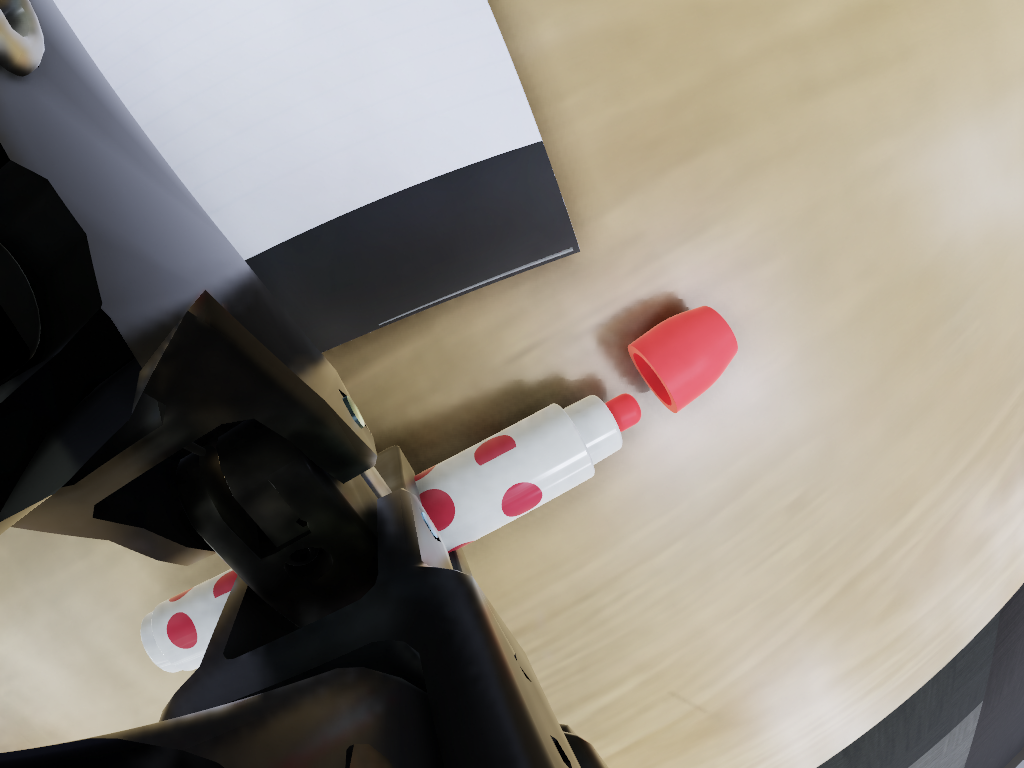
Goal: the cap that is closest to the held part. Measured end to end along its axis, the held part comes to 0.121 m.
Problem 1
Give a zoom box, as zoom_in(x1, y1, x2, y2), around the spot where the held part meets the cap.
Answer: zoom_in(440, 250, 740, 550)
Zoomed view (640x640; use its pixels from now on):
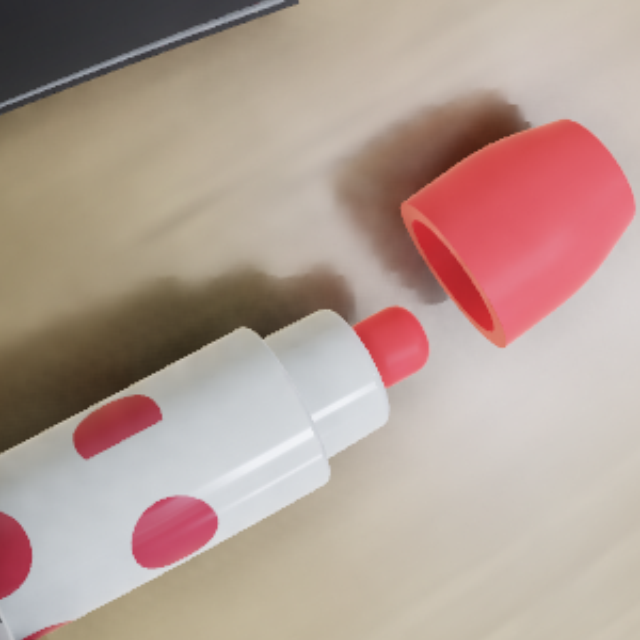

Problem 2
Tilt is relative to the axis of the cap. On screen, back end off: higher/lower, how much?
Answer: Higher, 6°

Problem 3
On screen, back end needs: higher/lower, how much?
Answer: Lower, 6°

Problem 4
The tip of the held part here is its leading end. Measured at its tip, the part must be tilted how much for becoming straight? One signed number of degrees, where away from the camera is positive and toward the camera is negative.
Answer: -11°

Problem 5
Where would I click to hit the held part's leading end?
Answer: [417, 330]

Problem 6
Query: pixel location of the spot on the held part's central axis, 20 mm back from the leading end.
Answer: [240, 429]

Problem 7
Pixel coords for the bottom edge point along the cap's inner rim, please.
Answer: [492, 332]

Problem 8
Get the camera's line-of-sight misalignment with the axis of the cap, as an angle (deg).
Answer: 79

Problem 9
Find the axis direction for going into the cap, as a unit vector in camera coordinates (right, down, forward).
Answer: [0.82, -0.58, -0.04]

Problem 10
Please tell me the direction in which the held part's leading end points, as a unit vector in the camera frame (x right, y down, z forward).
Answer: [0.88, -0.46, 0.13]

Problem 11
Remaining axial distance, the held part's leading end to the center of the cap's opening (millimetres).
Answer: 5.9 mm

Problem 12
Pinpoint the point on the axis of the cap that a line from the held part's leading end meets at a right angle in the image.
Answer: [405, 310]

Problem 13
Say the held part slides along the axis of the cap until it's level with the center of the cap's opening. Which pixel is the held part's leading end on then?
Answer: [465, 295]

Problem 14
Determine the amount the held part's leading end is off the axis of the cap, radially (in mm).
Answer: 2.3
